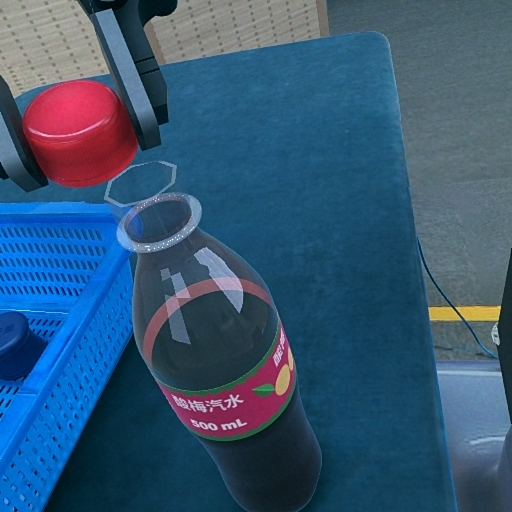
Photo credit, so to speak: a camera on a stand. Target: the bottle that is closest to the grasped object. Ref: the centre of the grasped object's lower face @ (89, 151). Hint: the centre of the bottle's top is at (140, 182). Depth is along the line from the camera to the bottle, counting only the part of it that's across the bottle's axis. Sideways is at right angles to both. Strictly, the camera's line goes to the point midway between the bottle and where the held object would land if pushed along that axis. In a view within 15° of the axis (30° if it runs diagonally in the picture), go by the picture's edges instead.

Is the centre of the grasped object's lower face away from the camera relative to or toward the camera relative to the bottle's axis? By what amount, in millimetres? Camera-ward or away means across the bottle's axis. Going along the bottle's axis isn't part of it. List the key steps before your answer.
Lower end at (89, 151), bottle at (140, 182)
Gap along the axis ≈ 12.7 mm
Pushed straight on, it lands at (106, 182)
Its miss has a component of 13.4 px away from the camera
Scale that way ≈ 1.48 px/mm
Offset = 13.4 / 1.48 = 9.1 mm
Final answer: 9.1 mm away

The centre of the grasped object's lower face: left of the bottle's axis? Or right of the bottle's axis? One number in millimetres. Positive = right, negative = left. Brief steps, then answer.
Lower end at (89, 151), bottle at (140, 182)
Gap along the axis ≈ 12.7 mm
Pushed straight on, it lands at (106, 182)
Its miss has a component of 31.2 px left
Scale that way ≈ 3.0 px/mm
Offset = 31.2 / 3.0 = 10.4 mm
Final answer: -10.4

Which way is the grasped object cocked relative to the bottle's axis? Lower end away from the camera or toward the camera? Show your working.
If it were straight, the grasped object would be seen about 65° from end-on
It's seen about 50° from end-on
Its upper end leans 65 - 50 = 15° toward the camera, so its lower end points away from the camera
Final answer: away
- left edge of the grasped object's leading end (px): (42, 170)
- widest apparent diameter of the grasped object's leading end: 100 px
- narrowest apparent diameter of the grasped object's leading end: 66 px
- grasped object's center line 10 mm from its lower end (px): (78, 127)
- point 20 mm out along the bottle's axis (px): (116, 129)
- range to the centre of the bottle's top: 17.0 cm
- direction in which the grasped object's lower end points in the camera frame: [0.07, 0.55, 0.83]
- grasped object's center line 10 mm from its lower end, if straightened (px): (75, 124)
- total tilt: 16°
